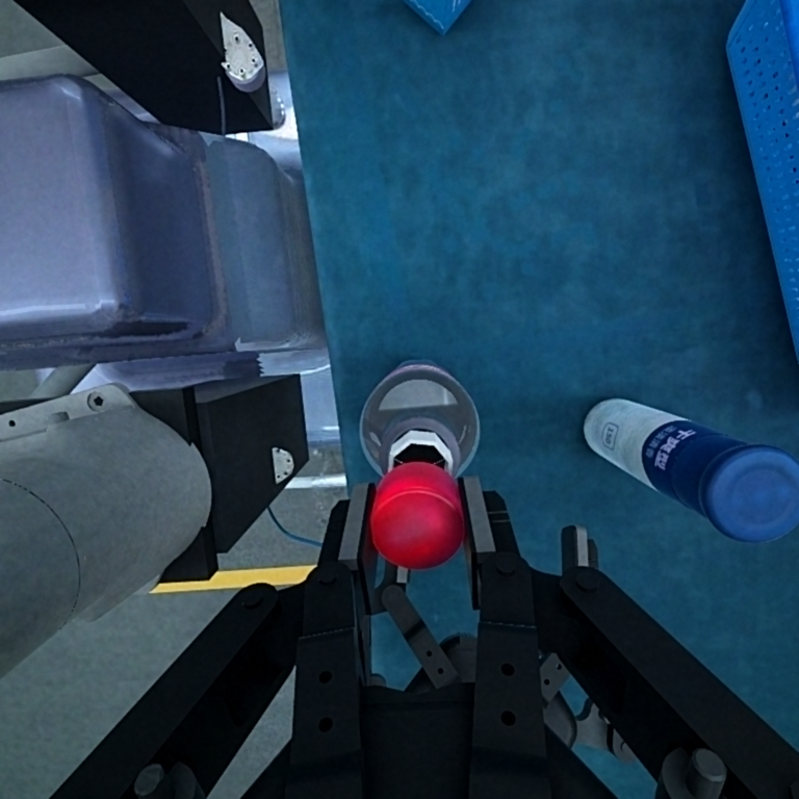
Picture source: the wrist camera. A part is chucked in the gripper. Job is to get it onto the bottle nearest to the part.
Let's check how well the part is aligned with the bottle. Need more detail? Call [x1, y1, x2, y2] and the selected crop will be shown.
[330, 400, 510, 580]
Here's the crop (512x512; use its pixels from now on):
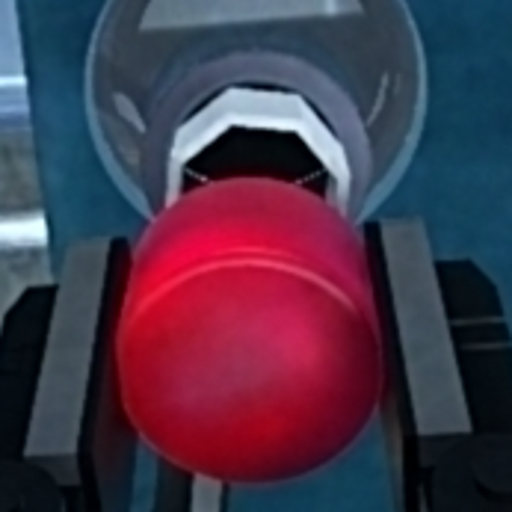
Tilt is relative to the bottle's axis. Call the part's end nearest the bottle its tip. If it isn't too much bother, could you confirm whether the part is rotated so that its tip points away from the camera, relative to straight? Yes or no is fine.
No
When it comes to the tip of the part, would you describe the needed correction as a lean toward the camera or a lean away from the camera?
Away
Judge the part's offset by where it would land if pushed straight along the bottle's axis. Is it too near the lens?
No
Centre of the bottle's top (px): (256, 204)
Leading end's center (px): (251, 290)
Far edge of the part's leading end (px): (252, 398)
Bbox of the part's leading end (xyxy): [129, 177, 373, 398]
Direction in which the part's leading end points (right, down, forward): [0.05, -0.26, 0.96]
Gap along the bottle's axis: 6.9 mm
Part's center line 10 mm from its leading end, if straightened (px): (251, 320)
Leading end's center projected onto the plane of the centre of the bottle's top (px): (251, 272)
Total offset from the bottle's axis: 8.9 mm
